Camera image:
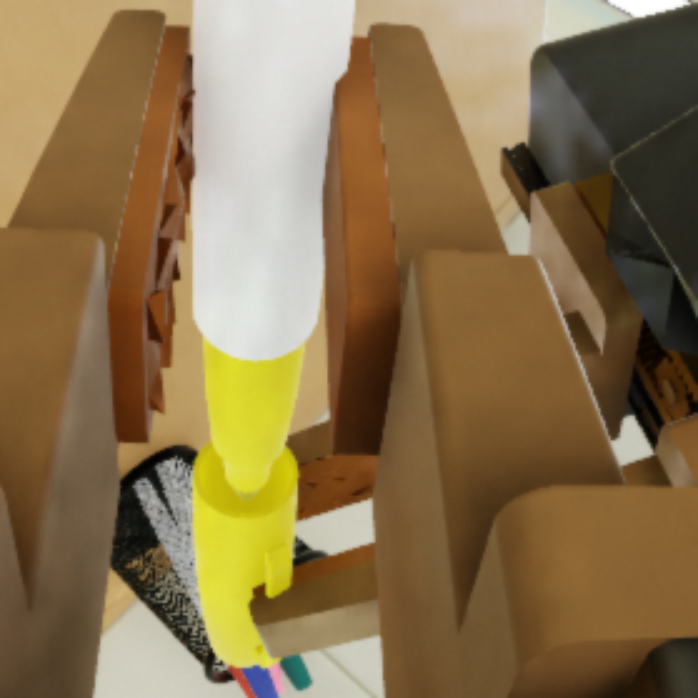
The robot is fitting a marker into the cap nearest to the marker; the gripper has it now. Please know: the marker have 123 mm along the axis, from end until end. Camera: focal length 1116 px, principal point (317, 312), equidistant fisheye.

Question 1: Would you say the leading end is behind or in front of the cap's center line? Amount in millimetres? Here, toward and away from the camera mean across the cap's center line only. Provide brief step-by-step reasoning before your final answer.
Leading end at (245, 497), cap at (245, 473)
Gap along the axis ≈ 0.2 mm
Pushed straight in, it lands at (245, 498)
Its miss has a component of 25.5 px toward the viewer
Scale that way ≈ 6.88 px/mm
Offset = 25.5 / 6.88 = 3.7 mm
So: in front, 3.7 mm

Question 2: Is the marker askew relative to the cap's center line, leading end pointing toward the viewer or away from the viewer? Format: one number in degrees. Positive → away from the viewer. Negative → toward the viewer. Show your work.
If it were straight, the marker would be seen about 31° from end-on
It's seen about 29° from end-on
Its rear end leans 31 - 29 = 2° toward the viewer, so its leading end points away from the viewer
So: 2

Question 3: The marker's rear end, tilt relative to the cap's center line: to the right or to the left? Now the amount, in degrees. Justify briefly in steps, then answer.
Leading end at (245, 497)
50 mm back along its center line: (261, 213)
If it were straight, that would be at (254, 203)
The difference has a component of 7.2 px to the right
At about 11.46 px/mm, that's 7.2 / 11.46 = 0.6 mm
Its rear end leans asin(0.6 / 50) = 1° that way, so its leading end points to the left
So: right, 1°

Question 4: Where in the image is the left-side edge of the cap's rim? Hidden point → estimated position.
(199, 471)

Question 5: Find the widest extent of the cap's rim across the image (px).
92 px

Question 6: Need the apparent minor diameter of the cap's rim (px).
78 px

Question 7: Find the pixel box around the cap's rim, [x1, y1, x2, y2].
[199, 434, 291, 512]

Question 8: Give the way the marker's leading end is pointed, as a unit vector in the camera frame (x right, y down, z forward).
[-0.08, 0.63, 0.78]

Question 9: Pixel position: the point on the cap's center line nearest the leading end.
(245, 472)

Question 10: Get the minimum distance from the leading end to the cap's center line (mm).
3.7 mm
